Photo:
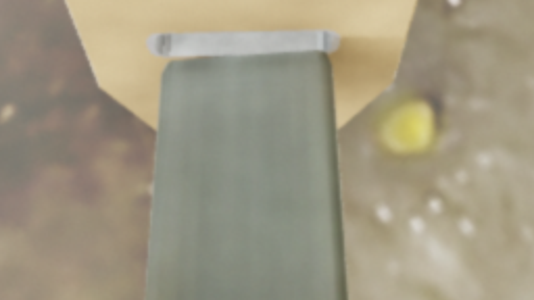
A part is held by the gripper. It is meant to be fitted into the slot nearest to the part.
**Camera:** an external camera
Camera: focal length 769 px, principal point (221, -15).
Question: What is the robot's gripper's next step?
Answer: Turn the part 8 deg clockwise, as seen from its tail end. Then push it straight in.
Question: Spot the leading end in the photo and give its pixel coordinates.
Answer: (246, 61)
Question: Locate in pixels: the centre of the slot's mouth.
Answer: (242, 44)
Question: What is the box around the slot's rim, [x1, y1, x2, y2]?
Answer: [151, 30, 334, 56]
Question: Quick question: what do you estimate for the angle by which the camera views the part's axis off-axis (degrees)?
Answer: 62 deg
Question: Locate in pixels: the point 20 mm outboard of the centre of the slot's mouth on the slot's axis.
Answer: (244, 187)
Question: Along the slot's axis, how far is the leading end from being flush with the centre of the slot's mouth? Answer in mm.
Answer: 3 mm
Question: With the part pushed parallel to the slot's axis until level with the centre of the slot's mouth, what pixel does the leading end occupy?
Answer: (245, 43)
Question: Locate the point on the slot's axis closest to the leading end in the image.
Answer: (243, 61)
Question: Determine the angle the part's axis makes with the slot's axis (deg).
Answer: 1 deg
